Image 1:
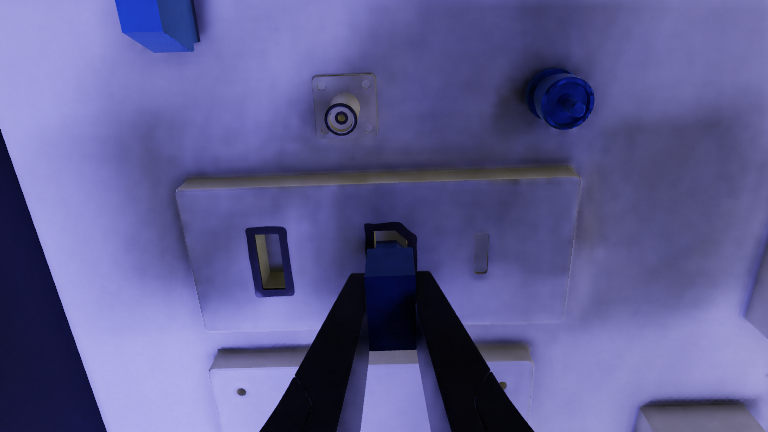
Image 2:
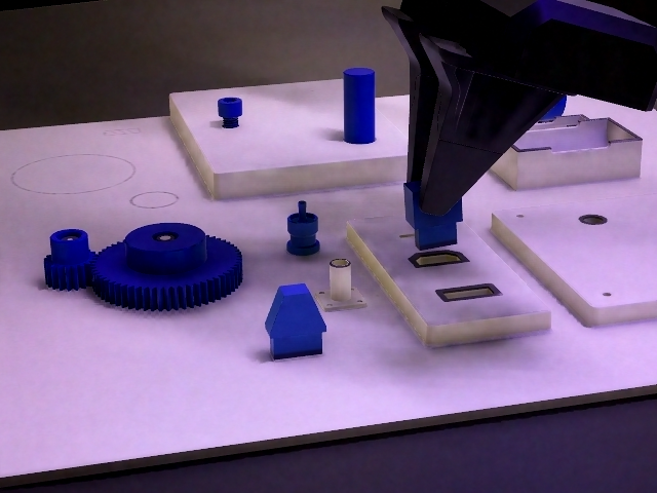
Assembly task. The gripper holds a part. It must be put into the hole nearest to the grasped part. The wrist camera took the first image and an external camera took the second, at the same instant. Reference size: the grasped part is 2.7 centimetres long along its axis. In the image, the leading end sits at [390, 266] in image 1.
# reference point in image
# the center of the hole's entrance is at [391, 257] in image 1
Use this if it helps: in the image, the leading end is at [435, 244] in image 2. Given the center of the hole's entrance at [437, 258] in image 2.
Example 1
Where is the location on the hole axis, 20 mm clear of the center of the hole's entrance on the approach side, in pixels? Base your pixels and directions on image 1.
[391, 294]

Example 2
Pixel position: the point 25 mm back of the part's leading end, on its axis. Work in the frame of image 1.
[391, 310]

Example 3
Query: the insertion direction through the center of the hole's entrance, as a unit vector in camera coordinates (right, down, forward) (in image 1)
[0.01, -0.41, 0.91]

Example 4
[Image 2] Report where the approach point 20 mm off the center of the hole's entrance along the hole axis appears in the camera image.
[437, 212]

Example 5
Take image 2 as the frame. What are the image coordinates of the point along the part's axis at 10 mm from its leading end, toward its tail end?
[434, 221]

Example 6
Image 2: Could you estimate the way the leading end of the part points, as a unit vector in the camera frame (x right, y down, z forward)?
[0.08, 0.92, 0.38]

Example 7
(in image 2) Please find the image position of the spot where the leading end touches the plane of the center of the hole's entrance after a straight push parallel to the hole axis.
[435, 258]

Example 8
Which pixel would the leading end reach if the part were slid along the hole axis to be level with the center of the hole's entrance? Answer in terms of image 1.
[390, 255]

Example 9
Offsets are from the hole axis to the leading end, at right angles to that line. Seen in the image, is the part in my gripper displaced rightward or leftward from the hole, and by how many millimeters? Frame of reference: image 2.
Leftward, 0.7 mm

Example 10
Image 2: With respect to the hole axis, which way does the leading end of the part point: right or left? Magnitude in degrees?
Right, 4 degrees

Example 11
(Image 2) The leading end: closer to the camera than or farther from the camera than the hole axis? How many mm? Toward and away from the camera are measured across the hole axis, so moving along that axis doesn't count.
Closer, 0.5 mm

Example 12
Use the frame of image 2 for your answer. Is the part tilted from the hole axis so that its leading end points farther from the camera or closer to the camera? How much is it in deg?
Farther, 1 degree

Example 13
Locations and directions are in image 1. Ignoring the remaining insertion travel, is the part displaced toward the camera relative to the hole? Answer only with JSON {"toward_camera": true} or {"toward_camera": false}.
{"toward_camera": true}
